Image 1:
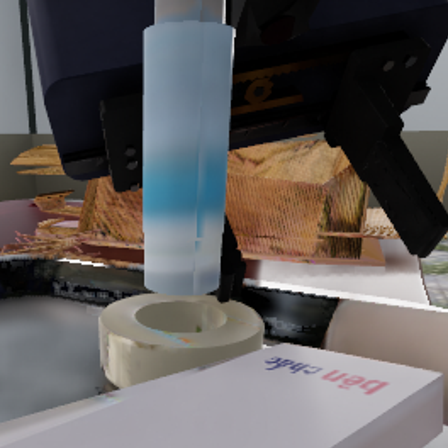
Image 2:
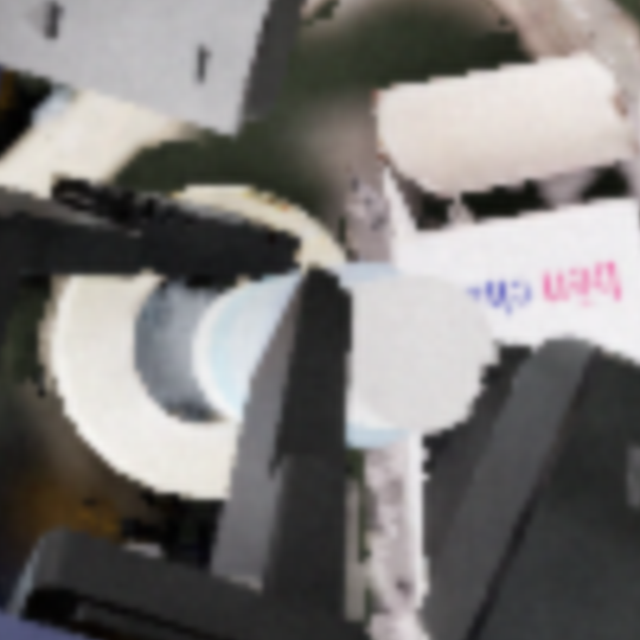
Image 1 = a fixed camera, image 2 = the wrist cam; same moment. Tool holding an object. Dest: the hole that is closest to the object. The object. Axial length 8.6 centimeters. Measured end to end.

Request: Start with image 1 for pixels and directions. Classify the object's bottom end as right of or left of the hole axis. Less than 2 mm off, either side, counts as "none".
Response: none
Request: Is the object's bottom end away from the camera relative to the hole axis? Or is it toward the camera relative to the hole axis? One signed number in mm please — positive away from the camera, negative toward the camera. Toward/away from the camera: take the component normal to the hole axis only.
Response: -5.1
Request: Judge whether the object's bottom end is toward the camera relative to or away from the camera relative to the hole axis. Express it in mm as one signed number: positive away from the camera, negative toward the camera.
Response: -5.1
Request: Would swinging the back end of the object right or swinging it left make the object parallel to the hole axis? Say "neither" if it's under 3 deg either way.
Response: neither
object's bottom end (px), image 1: [181, 284]
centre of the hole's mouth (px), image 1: [180, 315]
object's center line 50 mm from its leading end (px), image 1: [187, 90]
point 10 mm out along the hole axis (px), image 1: [181, 284]
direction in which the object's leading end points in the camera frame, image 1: [0.00, 0.94, 0.33]
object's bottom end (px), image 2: [262, 355]
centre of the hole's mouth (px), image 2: [218, 341]
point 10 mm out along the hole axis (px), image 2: [229, 341]
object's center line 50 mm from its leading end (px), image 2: [340, 353]
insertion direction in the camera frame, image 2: [-0.29, -0.02, 0.96]
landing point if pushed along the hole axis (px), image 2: [247, 354]
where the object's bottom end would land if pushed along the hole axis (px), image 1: [180, 322]
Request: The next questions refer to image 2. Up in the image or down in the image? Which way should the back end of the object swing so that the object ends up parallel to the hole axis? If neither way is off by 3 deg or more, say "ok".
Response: ok
